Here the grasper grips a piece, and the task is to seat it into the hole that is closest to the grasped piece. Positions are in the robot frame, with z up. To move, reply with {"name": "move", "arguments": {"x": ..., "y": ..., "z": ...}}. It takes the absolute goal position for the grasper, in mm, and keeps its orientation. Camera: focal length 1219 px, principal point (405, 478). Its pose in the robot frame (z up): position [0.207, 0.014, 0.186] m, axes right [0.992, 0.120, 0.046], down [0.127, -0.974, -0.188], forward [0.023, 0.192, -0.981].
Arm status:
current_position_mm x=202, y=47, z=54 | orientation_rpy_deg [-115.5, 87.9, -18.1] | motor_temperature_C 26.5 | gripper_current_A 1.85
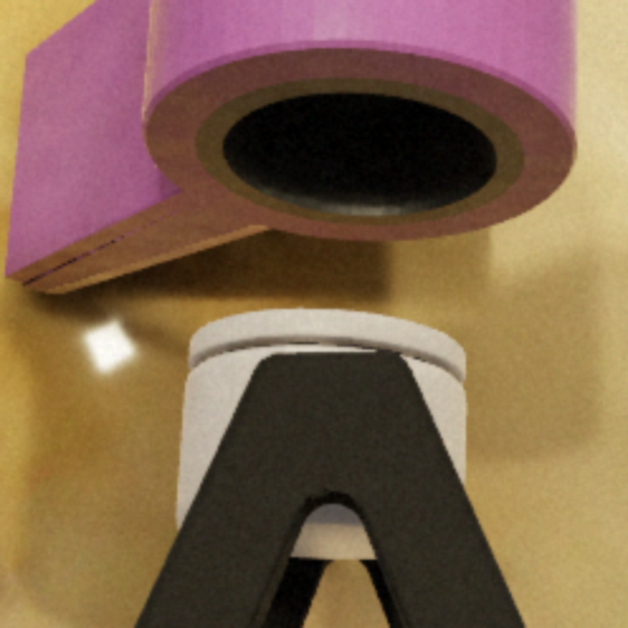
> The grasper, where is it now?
x=202, y=47, z=54
